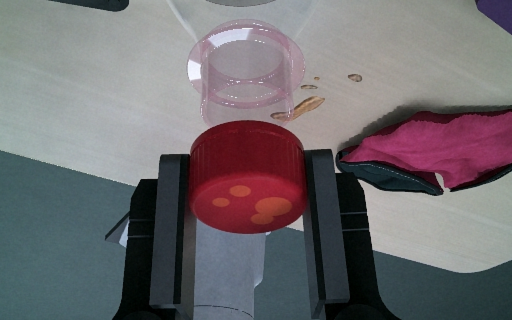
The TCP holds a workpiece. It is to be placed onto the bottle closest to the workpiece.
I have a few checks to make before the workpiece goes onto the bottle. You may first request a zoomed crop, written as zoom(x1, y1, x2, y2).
zoom(130, 20, 370, 260)
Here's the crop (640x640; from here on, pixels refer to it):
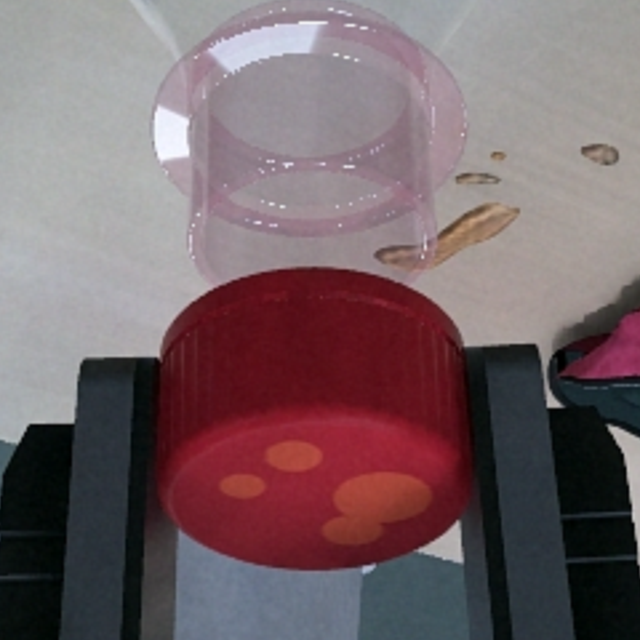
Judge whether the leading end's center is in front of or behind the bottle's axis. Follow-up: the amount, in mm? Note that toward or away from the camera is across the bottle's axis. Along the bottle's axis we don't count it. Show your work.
Leading end at x=313, y=361, bottle at x=312, y=247
Gap along the axis ≈ 11.4 mm
Pushed straight on, it lands at x=312, y=267
Its miss has a component of 20.0 px away from the viewer
Scale that way ≈ 6.09 px/mm
Offset = 20.0 / 6.09 = 3.3 mm
Answer: behind, 3.3 mm
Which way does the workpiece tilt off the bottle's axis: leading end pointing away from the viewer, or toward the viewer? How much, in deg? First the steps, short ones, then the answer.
Leading end at x=313, y=361
10 mm back along its center line: x=313, y=449
If it were straight, that would be at x=313, y=452
The difference has a component of 2.2 px toward the viewer
At about 5.35 px/mm, that's 2.2 / 5.35 = 0.4 mm
Its rear end leans asin(0.4 / 10) = 2° that way, so its leading end points away from the viewer
Answer: away, 2°
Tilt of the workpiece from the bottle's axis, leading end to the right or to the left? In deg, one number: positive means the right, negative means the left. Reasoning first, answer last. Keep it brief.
Leading end at x=313, y=361
10 mm back along its center line: x=313, y=449
If it were straight, that would be at x=313, y=452
The difference has a component of 0.3 px to the left
At about 10.79 px/mm, that's 0.3 / 10.79 = 0.0 mm
Its rear end leans asin(0.0 / 10) = 0° that way
Answer: 0
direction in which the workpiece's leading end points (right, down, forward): [-0.01, -0.82, 0.57]
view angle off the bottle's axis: 52°
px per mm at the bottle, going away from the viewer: 6.2
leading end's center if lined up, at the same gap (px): x=313, y=342
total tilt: 2°
